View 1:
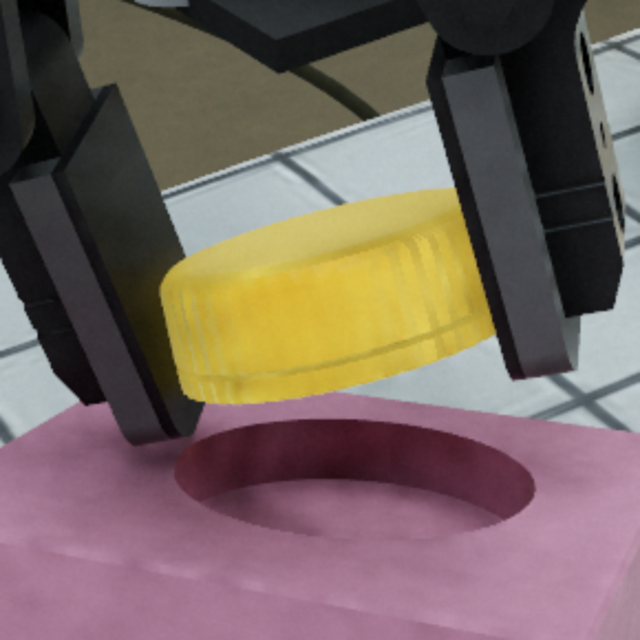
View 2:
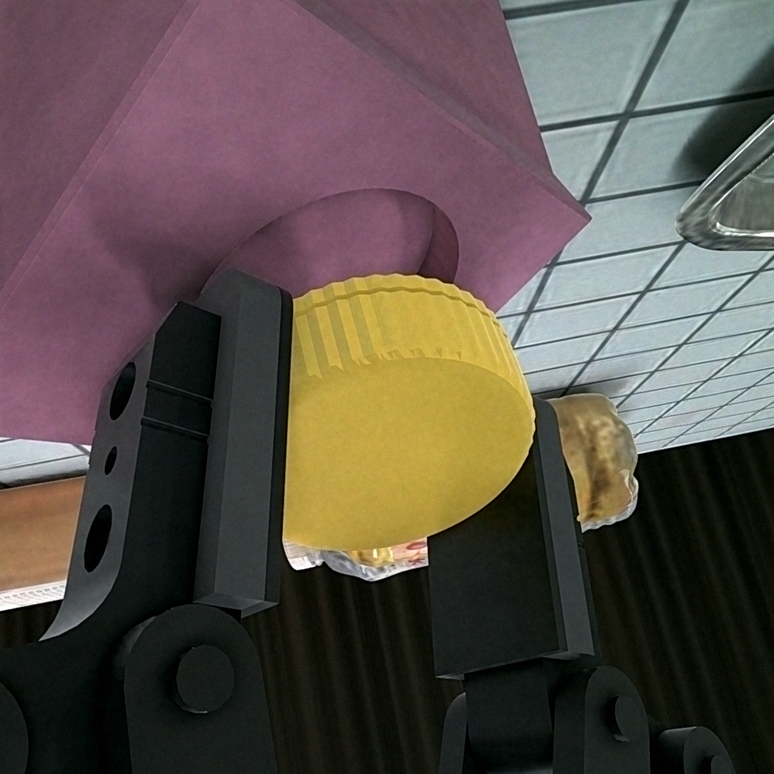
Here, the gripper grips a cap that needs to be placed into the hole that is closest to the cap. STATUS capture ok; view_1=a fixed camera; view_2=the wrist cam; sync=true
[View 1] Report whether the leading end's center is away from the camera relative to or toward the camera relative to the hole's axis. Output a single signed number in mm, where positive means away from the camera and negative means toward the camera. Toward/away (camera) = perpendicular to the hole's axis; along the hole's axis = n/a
-0.5
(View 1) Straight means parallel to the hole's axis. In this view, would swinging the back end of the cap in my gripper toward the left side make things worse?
Yes
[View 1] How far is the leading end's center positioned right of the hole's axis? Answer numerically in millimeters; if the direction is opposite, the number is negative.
-1.1
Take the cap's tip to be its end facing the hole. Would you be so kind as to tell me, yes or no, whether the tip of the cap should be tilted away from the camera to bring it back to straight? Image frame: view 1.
Yes
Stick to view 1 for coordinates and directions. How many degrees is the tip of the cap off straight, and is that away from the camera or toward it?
2°, toward the camera
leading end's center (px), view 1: (349, 347)
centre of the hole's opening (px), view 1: (352, 473)
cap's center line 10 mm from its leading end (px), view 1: (328, 263)
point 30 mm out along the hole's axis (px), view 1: (365, 222)
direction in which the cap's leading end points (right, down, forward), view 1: [0.26, 0.94, 0.23]
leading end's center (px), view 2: (368, 390)
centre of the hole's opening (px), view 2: (330, 307)
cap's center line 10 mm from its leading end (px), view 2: (383, 446)
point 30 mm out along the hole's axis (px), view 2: (425, 473)
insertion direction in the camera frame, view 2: [-0.44, -0.75, 0.50]
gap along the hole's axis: 15.5 mm
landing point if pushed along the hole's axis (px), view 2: (323, 310)
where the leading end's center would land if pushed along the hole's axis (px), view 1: (342, 474)
